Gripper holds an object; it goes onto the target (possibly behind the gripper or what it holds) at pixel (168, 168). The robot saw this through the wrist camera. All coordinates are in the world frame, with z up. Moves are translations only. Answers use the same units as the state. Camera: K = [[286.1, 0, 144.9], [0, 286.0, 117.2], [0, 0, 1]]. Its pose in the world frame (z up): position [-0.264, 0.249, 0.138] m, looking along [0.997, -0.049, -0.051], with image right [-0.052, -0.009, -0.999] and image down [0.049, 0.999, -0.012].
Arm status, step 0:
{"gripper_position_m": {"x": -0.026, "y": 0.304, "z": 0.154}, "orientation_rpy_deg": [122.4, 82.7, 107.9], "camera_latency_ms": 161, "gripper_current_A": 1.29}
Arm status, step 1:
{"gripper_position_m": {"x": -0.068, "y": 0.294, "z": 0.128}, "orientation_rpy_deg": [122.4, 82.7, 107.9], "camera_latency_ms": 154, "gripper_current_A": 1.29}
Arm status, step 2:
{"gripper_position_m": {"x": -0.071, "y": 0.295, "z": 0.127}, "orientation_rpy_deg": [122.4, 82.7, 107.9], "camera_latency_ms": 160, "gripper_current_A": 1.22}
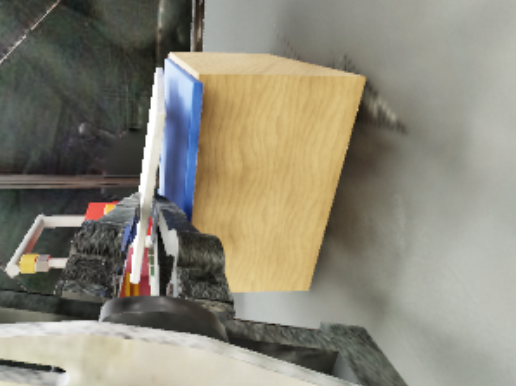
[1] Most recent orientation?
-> [122.4, 82.7, 107.9]
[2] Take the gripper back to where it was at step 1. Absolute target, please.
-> {"x": -0.068, "y": 0.294, "z": 0.128}
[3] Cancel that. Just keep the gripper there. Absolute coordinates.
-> {"x": -0.071, "y": 0.295, "z": 0.127}
